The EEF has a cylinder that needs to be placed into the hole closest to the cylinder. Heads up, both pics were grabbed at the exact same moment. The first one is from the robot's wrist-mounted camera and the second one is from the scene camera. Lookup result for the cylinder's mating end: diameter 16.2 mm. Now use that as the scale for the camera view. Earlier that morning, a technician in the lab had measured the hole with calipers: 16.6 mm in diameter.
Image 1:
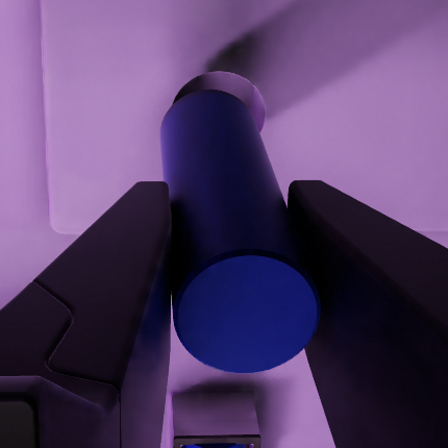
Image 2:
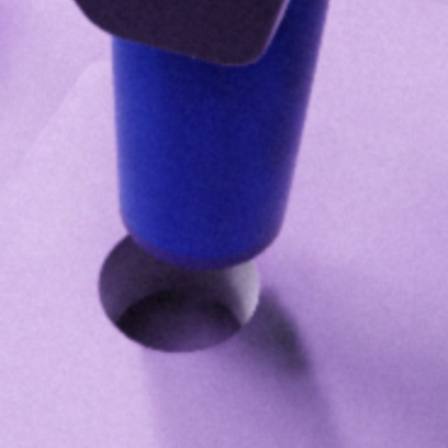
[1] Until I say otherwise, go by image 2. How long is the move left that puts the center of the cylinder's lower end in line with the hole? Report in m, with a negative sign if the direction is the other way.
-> 0.002
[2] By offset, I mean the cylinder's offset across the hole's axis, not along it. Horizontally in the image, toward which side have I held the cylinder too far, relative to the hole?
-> The right.
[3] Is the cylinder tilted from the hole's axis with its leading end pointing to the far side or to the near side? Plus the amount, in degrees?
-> 0 degrees
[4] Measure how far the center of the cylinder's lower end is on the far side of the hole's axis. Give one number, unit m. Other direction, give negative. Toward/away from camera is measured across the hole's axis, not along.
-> 0.002
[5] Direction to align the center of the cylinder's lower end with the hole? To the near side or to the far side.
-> near side
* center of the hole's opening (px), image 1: (218, 115)
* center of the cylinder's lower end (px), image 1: (208, 133)
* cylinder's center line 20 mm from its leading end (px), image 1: (218, 190)
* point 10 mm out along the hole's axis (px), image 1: (223, 140)
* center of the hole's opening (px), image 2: (178, 282)
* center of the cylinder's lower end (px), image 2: (202, 205)
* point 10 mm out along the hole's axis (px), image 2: (179, 222)
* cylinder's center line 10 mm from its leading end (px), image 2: (207, 131)
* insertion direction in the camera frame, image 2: [0.01, 0.47, 0.88]
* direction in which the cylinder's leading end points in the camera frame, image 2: [-0.01, 0.47, 0.88]
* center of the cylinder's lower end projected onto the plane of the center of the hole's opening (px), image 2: (199, 267)
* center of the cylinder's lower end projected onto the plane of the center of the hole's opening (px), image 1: (203, 109)
